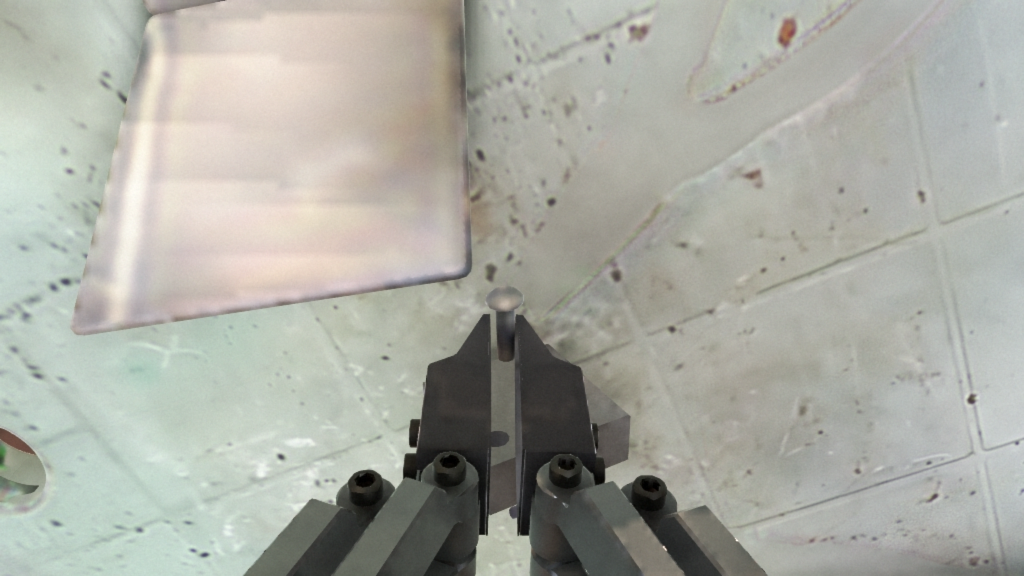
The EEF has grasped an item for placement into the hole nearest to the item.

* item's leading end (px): (506, 356)
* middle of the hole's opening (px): (496, 438)
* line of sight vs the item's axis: 49.0 deg
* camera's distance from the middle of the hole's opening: 20.1 cm
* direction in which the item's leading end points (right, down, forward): [0.02, 0.81, 0.58]
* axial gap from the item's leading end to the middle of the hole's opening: 27.4 mm
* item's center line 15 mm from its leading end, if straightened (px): (504, 304)
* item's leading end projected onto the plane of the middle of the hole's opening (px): (509, 441)
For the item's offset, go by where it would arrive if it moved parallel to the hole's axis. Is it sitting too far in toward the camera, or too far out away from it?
Too far in toward the camera
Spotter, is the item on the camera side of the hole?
Yes
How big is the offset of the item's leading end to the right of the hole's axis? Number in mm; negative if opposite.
3.6
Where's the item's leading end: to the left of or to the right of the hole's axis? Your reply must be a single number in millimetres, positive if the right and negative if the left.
3.6
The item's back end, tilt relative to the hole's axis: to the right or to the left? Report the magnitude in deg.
0.3 deg right
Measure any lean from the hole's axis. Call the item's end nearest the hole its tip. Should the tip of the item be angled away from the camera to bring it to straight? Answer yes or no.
no
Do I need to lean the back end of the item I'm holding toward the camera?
No.
